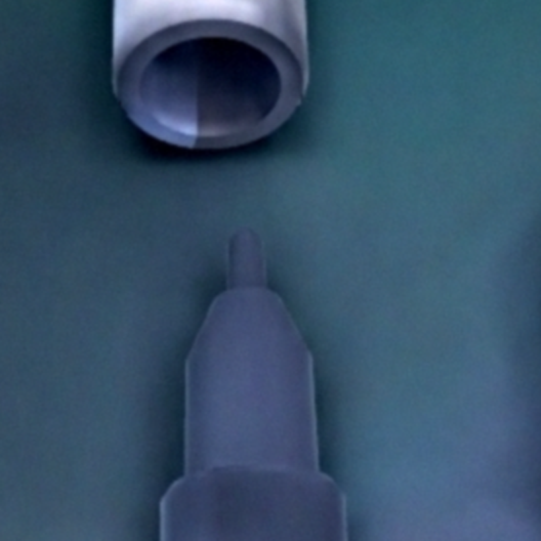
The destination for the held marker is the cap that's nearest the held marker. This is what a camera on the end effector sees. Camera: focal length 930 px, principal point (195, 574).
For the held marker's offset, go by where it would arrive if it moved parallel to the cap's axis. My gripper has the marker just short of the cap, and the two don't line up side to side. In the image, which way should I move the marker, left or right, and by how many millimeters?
Left, 2.6 mm
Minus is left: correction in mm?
-2.6 mm
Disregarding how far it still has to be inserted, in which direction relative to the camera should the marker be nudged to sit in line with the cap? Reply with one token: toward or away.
toward
